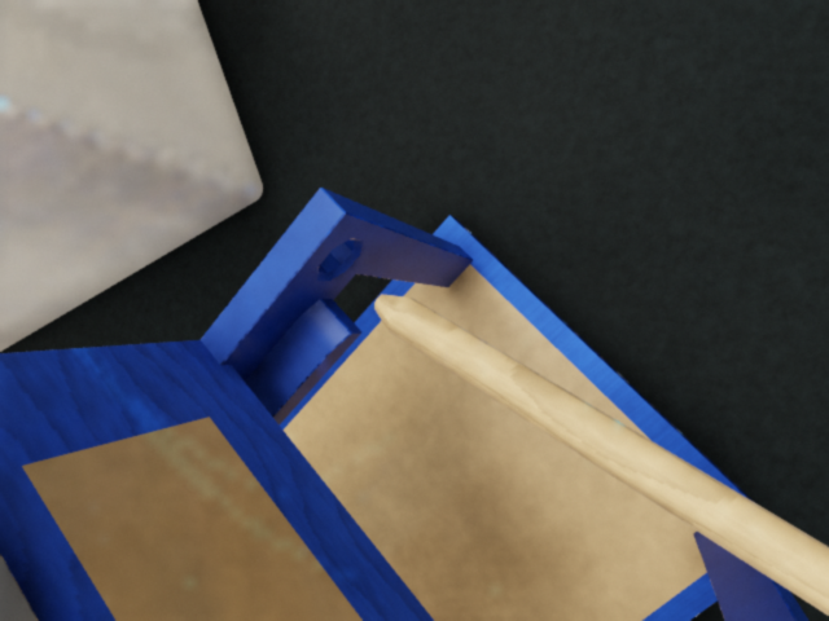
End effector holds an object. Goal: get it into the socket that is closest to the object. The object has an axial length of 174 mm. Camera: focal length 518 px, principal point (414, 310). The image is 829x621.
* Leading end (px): (378, 301)
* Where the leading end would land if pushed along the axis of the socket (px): (340, 260)
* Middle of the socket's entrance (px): (339, 260)
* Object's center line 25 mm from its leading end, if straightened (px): (461, 389)
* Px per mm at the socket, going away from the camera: 1.9
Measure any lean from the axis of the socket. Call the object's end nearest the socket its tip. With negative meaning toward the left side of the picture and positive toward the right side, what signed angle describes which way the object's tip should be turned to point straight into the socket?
+13°
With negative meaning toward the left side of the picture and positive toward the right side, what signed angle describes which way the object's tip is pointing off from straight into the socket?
-13°
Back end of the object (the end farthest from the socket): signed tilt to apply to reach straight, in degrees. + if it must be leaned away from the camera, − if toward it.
10°
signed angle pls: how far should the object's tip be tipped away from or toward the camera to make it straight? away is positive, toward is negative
-10°
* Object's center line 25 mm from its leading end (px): (478, 363)
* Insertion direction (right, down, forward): [-0.67, -0.70, 0.25]
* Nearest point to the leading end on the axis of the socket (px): (378, 300)
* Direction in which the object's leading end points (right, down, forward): [-0.79, -0.48, 0.39]
